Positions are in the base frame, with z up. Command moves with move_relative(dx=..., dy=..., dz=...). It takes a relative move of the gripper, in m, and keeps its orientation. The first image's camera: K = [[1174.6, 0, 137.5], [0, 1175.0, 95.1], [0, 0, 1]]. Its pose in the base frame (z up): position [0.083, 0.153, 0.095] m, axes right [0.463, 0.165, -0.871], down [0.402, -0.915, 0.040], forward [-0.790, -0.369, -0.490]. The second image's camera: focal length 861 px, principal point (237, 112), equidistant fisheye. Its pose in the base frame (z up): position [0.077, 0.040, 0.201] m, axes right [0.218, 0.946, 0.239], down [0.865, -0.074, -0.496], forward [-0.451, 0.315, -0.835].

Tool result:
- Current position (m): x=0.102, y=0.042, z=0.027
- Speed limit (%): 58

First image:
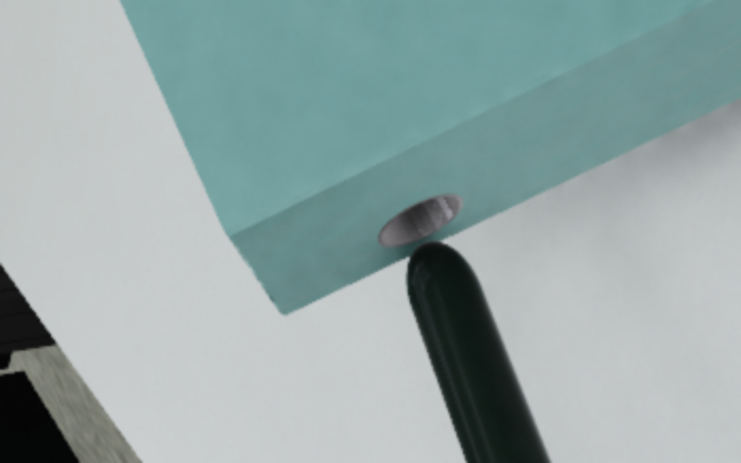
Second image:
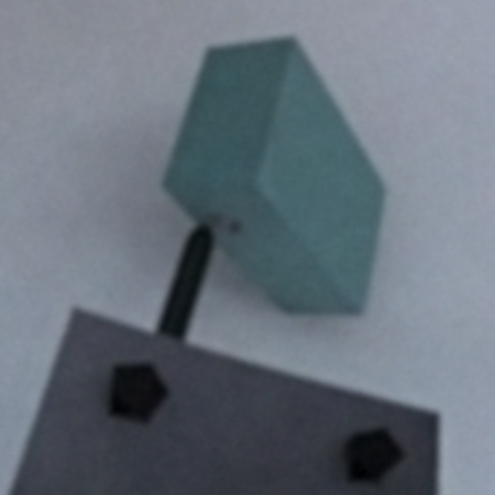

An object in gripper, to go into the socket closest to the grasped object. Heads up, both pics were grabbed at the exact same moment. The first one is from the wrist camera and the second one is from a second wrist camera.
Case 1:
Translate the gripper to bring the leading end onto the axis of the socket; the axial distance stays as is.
move_relative(dx=0.002, dy=0.004, dz=0.003)
